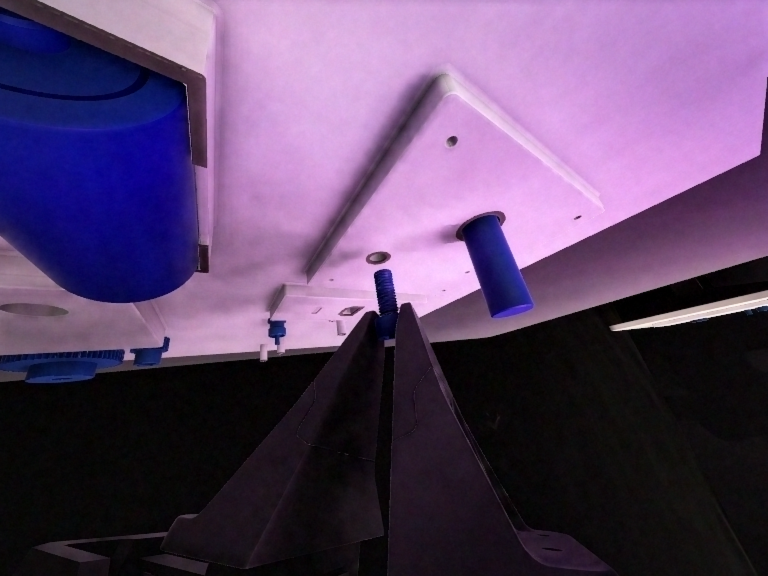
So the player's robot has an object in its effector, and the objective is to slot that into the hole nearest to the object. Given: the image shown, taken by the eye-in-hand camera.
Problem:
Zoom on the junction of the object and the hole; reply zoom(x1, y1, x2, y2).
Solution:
zoom(280, 220, 440, 380)
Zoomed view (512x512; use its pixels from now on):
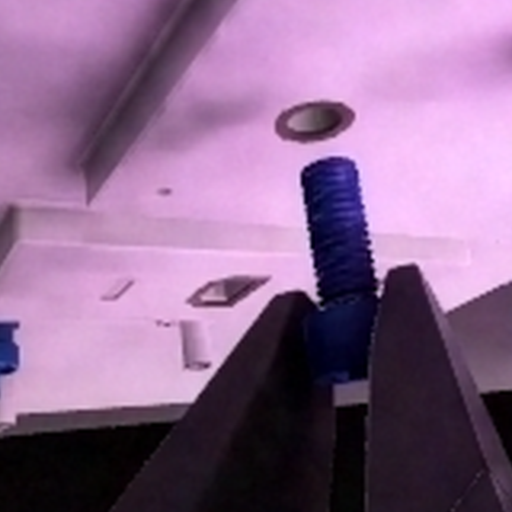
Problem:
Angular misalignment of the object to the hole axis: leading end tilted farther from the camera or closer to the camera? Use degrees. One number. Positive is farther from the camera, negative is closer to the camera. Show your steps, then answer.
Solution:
Leading end at (328, 169)
20 mm back along its center line: (352, 310)
If it were straight, that would be at (354, 308)
The difference has a component of 0.9 px farther from the camera
At about 1.97 px/mm, that's 0.9 / 1.97 = 0.5 mm
Its back end leans asin(0.5 / 20) = 1° that way, so its leading end points closer to the camera
So: -1
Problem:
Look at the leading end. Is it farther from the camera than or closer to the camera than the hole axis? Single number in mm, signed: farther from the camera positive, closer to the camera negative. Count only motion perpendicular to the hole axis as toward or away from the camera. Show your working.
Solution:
Leading end at (328, 169), hole at (314, 122)
Gap along the axis ≈ 12.7 mm
Pushed straight in, it lands at (313, 90)
Its miss has a component of 31.5 px closer to the camera
Scale that way ≈ 3.35 px/mm
Offset = 31.5 / 3.35 = 9.4 mm
So: -9.4
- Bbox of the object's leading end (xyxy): [299, 156, 357, 182]
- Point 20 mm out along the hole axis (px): (336, 242)
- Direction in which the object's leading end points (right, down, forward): [-0.16, -0.93, 0.34]
